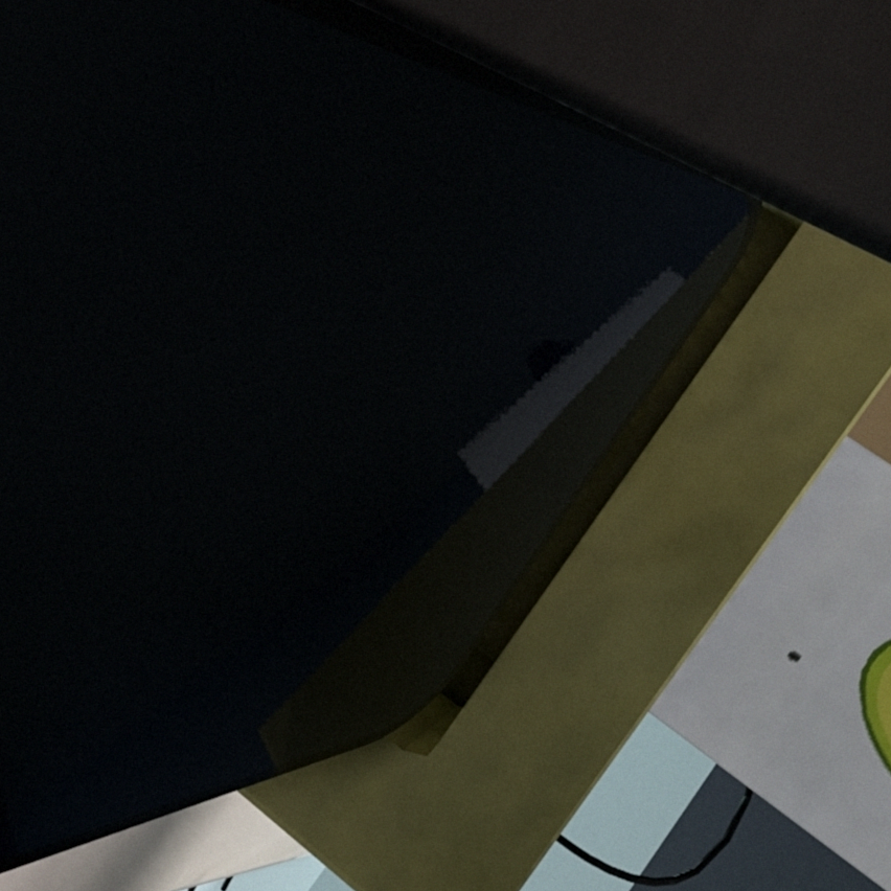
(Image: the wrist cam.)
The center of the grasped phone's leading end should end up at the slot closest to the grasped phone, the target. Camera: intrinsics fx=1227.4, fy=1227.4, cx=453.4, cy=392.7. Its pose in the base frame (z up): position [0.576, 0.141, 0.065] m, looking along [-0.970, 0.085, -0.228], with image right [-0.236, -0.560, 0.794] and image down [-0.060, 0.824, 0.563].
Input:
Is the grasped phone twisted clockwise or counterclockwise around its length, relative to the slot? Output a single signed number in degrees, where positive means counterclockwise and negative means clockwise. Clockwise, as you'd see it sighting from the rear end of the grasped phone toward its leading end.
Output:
-3
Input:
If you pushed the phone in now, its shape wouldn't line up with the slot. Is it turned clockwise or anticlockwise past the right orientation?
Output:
It's turned clockwise past it.
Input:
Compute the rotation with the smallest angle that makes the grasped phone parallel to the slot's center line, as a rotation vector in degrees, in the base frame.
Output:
[0, -16, -14]
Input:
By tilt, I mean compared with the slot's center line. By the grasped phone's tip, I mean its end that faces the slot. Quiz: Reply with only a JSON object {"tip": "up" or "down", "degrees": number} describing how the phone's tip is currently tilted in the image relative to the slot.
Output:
{"tip": "up", "degrees": 2}
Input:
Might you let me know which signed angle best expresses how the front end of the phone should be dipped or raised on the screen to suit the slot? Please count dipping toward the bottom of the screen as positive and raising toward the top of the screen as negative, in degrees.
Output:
+2°
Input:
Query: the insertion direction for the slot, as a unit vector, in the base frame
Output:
[-1.00, 0.00, 0.00]
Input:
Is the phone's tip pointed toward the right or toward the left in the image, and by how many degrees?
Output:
Toward the right, 21°
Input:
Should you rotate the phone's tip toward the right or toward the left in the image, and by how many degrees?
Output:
Toward the left, 21°
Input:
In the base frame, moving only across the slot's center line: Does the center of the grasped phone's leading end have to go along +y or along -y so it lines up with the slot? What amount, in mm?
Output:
0.1 mm -y
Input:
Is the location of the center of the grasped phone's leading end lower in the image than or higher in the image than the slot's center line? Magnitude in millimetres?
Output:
1.1 mm lower
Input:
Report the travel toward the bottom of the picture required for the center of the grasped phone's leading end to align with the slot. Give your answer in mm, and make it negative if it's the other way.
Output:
-1.1
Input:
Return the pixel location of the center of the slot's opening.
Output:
(571, 452)
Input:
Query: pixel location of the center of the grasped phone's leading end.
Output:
(572, 462)
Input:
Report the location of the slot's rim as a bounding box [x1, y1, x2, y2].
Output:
[335, 130, 825, 766]
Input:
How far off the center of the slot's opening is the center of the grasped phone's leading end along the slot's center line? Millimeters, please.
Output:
Unclear from nearly end-on: about 0 to 12 mm. A side view would settle it.
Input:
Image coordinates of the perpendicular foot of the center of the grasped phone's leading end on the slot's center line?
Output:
(559, 451)
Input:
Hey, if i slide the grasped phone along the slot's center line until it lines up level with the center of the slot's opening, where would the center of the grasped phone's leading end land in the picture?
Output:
(584, 462)
